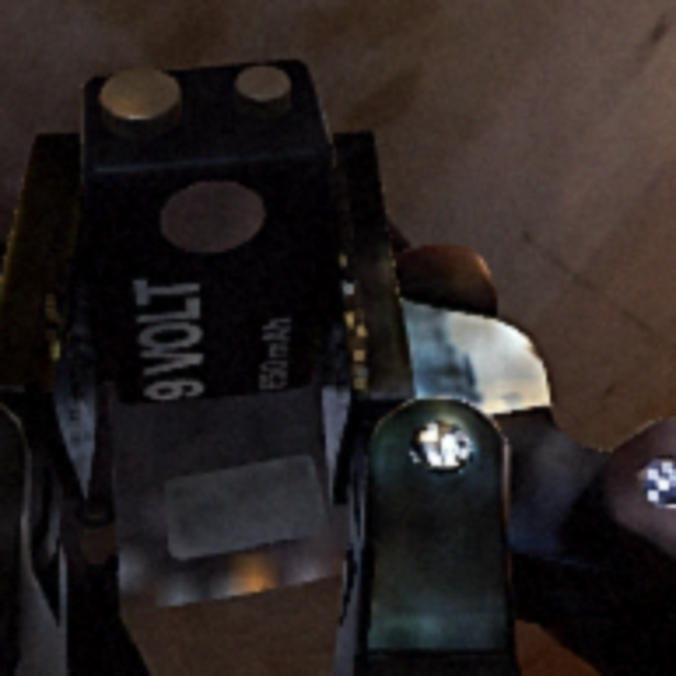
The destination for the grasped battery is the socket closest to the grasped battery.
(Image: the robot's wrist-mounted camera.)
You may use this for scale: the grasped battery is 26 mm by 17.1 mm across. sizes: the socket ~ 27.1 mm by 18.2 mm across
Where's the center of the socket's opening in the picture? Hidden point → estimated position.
[243, 506]

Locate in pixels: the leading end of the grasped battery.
[209, 353]

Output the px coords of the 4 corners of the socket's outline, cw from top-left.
[162, 480], [310, 451], [330, 530], [170, 561]

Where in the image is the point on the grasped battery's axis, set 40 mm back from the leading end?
[203, 142]

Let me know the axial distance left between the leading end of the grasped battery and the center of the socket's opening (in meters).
0.049 m

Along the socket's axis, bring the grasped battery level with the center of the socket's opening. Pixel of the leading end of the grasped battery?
[255, 535]

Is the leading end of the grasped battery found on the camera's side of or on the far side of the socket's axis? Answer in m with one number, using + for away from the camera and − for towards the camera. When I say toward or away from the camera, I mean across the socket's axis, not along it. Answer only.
-0.007

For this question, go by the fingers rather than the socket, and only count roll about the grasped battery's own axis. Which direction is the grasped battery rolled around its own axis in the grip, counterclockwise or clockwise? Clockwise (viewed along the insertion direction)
Counterclockwise

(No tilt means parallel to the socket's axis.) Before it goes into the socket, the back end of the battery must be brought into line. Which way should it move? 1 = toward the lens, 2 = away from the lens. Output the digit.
2

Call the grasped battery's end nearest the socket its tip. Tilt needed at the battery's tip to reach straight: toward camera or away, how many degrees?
Toward, 9°

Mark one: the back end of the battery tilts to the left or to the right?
right
